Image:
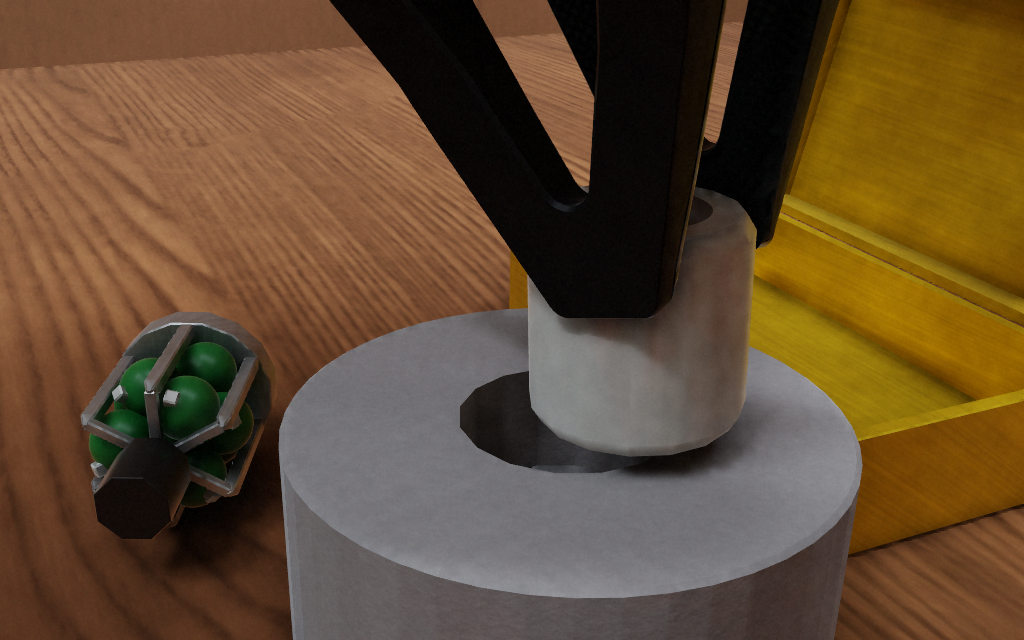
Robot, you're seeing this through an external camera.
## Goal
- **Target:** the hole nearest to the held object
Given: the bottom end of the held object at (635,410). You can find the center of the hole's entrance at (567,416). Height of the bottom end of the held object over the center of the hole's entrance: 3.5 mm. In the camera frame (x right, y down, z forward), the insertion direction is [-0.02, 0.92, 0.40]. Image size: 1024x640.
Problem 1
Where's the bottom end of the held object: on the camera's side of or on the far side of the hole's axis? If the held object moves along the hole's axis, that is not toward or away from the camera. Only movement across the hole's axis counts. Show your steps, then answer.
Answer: Lower end at (635,410), hole at (567,416)
Gap along the axis ≈ 3.5 mm
Pushed straight in, it lands at (633,431)
Its miss has a component of 11.2 px towards the camera
Scale that way ≈ 3.3 px/mm
Offset = 11.2 / 3.3 = 3.4 mm
So: Camera's side

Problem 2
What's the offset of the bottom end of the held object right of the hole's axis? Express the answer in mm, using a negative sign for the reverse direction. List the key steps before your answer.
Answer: Lower end at (635,410), hole at (567,416)
Gap along the axis ≈ 3.5 mm
Pushed straight in, it lands at (633,431)
Its miss has a component of 66.6 px right
Scale that way ≈ 6.87 px/mm
Offset = 66.6 / 6.87 = 9.7 mm
So: 9.7

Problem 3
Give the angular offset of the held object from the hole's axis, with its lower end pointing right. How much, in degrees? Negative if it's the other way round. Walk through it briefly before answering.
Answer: Lower end at (635,410)
10 mm back along its center line: (636,346)
If it were straight, that would be at (639,346)
The difference has a component of 2.8 px left
At about 7.21 px/mm, that's 2.8 / 7.21 = 0.4 mm
Its top leans asin(0.4 / 10) = 2° that way, so its lower end points right
So: 2

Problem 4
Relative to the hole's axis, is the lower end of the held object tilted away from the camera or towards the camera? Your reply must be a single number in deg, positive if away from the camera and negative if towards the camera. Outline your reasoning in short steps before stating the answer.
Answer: Lower end at (635,410)
10 mm back along its center line: (636,346)
If it were straight, that would be at (639,346)
The difference has a component of 0.4 px away from the camera
At about 2.99 px/mm, that's 0.4 / 2.99 = 0.1 mm
Its top leans asin(0.1 / 10) = 1° that way, so its lower end points towards the camera
So: -1
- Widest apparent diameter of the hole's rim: 220 px
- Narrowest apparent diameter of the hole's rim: 105 px
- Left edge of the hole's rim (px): (458,409)
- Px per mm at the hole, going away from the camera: 3.2
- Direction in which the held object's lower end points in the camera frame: [0.02, 0.92, 0.38]
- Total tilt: 2 deg
